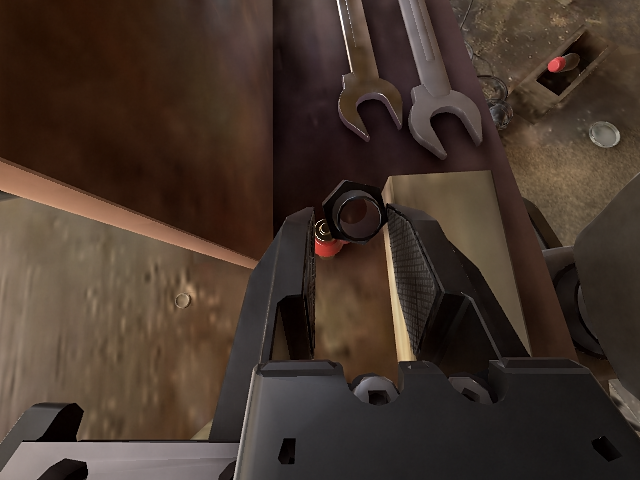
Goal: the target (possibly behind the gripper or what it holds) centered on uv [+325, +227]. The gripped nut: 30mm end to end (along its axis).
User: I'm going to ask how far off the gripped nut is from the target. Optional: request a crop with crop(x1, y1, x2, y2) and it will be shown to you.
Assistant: crop(280, 110, 420, 250)
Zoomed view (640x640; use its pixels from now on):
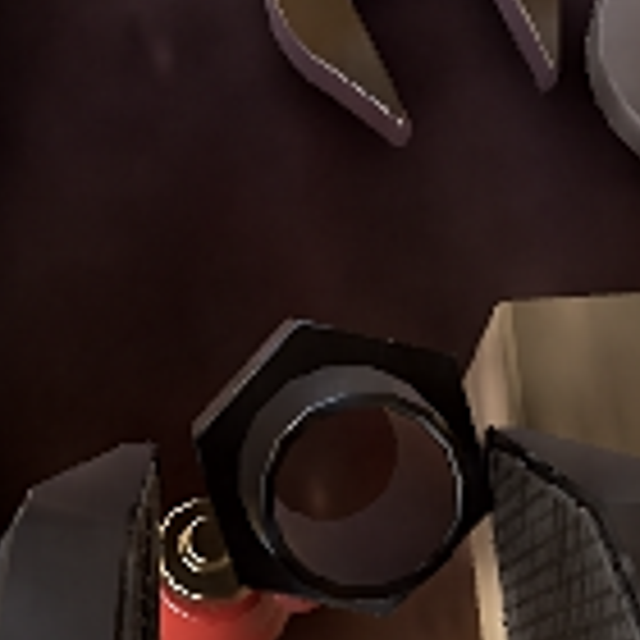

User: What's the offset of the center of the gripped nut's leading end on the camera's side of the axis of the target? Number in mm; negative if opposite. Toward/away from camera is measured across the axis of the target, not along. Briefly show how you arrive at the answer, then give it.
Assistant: Bottom at [327, 451], target at [208, 538]
Gap along the axis ≈ 9.9 mm
Pushed straight on, it lands at [319, 486]
Its miss has a component of 61.8 px away from the camera
Scale that way ≈ 9.69 px/mm
Offset = 61.8 / 9.69 = 6.4 mm
Final answer: -6.4

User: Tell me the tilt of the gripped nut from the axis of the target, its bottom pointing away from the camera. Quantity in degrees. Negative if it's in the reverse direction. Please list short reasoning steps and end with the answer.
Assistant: Bottom at [327, 451]
30 mm back along its center line: [365, 499]
If it were straight, that would be at [360, 298]
The difference has a component of 181.2 px toward the camera
At about 13.54 px/mm, that's 181.2 / 13.54 = 13.4 mm
Its rear end leans asin(13.4 / 30) = 27° that way, so its bottom points away from the camera
Final answer: +27
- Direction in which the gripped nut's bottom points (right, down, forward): [0.02, -0.22, 0.98]
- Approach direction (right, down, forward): [0.03, 0.24, 0.97]
